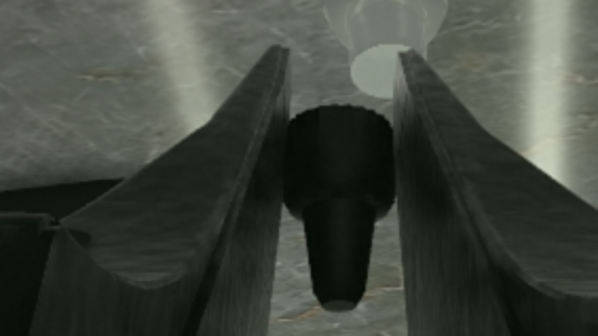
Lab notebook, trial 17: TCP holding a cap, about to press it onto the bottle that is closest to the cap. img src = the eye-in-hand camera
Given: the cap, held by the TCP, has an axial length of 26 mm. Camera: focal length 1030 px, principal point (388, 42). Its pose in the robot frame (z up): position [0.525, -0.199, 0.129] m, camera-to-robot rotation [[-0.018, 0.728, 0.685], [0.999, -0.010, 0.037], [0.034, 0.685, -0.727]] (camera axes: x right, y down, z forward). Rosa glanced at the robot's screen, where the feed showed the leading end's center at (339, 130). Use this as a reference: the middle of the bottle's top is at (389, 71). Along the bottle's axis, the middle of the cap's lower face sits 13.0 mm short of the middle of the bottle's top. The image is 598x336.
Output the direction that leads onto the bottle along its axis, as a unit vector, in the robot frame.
[0.00, 0.00, -1.00]

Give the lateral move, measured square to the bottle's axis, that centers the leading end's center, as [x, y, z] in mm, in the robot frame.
[1.3, 7.5, 0.0]

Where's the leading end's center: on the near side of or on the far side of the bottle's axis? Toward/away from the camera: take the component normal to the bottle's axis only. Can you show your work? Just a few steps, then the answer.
Leading end at (339, 130), bottle at (389, 71)
Gap along the axis ≈ 13.0 mm
Pushed straight on, it lands at (339, 66)
Its miss has a component of 6.8 px to the near side
Scale that way ≈ 4.7 px/mm
Offset = 6.8 / 4.7 = 1.4 mm
Answer: Near side

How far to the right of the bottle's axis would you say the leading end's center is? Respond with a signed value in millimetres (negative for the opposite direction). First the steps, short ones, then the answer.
Leading end at (339, 130), bottle at (389, 71)
Gap along the axis ≈ 13.0 mm
Pushed straight on, it lands at (339, 66)
Its miss has a component of 49.6 px left
Scale that way ≈ 6.62 px/mm
Offset = 49.6 / 6.62 = 7.5 mm
Answer: -7.5

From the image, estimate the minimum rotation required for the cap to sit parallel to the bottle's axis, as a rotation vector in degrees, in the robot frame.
[0, -13, 0]

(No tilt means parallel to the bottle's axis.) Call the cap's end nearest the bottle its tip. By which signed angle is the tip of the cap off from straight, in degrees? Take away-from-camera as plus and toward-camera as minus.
-13°
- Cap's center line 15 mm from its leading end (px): (339, 229)
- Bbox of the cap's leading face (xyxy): [285, 103, 393, 155]
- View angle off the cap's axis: 61°
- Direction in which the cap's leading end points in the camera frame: [-0.03, -0.83, 0.56]
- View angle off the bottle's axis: 45°
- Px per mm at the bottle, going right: 6.6
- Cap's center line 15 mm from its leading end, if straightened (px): (339, 216)
